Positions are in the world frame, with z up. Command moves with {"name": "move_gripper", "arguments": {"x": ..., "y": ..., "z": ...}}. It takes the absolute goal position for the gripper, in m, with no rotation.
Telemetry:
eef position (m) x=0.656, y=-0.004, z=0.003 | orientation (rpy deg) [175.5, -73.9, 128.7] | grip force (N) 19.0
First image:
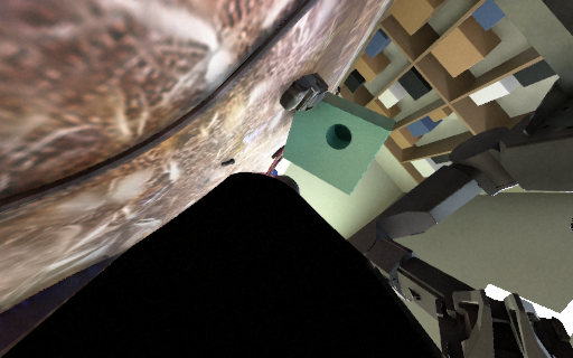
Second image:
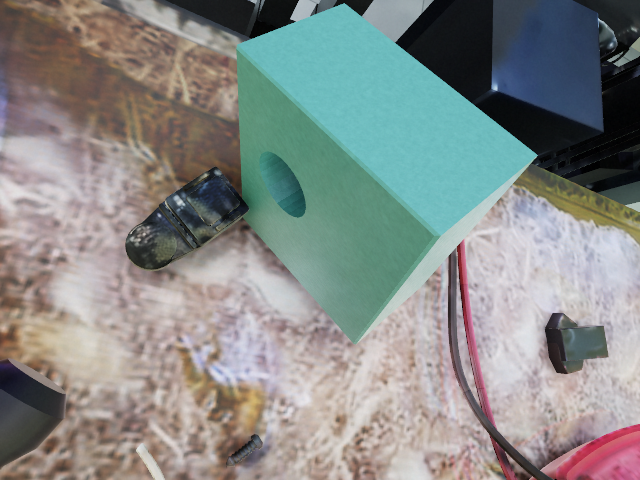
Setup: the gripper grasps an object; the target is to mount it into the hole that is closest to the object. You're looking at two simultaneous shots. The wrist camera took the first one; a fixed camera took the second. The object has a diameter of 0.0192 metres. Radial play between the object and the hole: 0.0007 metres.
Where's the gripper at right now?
x=0.656, y=-0.004, z=0.003
